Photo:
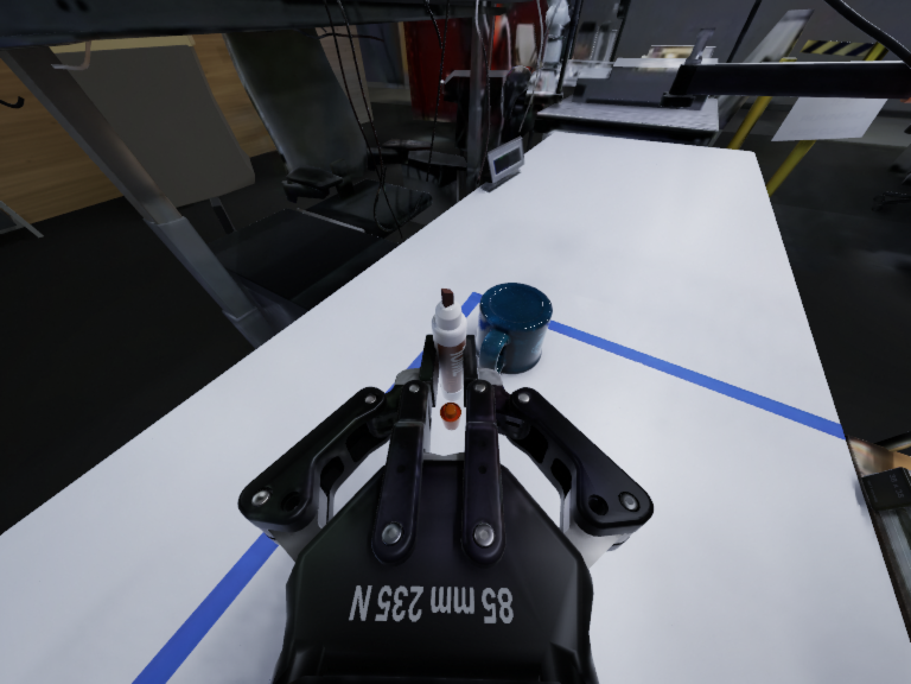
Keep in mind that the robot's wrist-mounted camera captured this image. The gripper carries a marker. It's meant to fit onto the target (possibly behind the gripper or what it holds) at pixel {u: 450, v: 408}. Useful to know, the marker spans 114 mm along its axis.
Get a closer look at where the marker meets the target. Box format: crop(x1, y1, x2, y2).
crop(430, 320, 550, 440)
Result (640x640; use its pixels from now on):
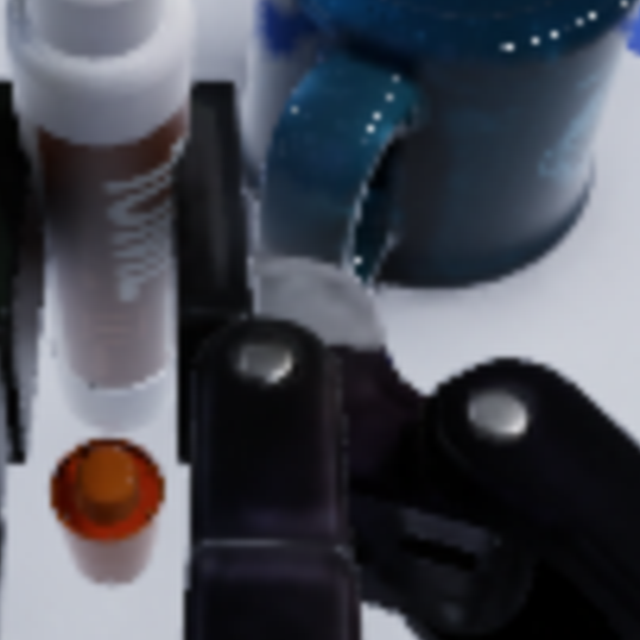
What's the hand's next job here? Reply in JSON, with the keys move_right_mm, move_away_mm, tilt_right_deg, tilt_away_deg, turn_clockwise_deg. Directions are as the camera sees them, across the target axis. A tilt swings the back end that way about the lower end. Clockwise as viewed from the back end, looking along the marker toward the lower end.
{"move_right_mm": -2.9, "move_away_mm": 0.5, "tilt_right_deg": 0, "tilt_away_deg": 10, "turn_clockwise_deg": 0}
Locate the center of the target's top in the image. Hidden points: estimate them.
(105, 472)
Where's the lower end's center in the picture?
(117, 373)
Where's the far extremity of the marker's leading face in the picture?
(113, 316)
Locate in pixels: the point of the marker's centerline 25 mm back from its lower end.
(114, 303)
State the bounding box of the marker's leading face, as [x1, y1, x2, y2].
[55, 316, 180, 433]
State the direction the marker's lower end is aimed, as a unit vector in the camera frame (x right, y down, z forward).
[0.01, 0.52, 0.86]
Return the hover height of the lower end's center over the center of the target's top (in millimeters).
30.7
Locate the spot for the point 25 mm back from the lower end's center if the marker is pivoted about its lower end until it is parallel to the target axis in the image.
(111, 274)
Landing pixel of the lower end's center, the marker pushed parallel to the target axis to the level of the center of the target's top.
(124, 473)
